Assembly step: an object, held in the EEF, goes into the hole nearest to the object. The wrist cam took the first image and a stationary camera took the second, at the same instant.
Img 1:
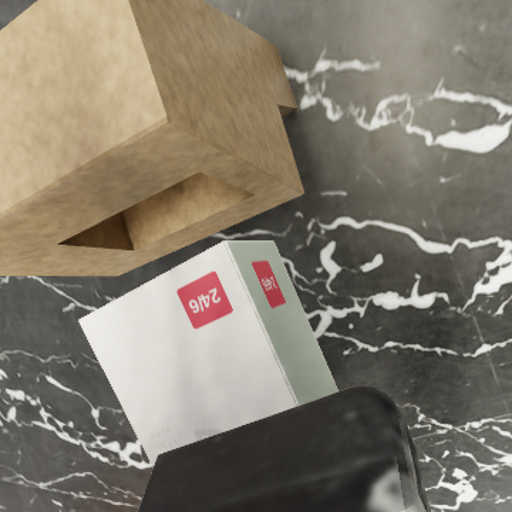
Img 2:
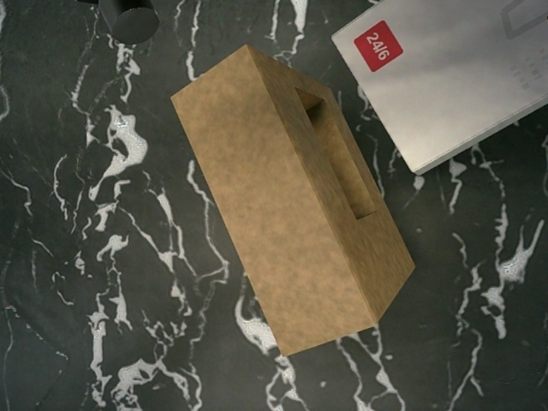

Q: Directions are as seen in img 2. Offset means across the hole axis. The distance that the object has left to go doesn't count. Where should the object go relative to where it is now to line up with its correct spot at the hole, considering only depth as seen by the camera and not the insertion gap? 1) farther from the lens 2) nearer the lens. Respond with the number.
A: 1
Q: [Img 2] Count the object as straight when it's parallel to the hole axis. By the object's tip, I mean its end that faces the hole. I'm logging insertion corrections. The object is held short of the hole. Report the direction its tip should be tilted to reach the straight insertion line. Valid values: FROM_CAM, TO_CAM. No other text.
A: FROM_CAM
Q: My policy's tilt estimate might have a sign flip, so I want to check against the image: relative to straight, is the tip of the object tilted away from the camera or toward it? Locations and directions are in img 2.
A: The tip is tilted toward the camera.
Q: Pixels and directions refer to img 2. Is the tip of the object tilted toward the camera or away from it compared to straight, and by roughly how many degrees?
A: Toward the camera, 5°
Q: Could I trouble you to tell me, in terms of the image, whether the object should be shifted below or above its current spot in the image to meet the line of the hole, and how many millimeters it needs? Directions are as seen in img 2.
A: Below, 7.0 mm
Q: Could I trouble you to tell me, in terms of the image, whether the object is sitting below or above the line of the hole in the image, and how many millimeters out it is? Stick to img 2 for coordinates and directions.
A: Above, 7.0 mm
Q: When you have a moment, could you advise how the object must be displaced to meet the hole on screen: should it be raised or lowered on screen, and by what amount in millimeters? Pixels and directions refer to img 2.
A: Lowered, 7.0 mm
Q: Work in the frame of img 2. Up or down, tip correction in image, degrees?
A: Up 4°
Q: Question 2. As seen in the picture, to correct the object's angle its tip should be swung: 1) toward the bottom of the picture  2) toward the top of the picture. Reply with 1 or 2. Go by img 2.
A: 2
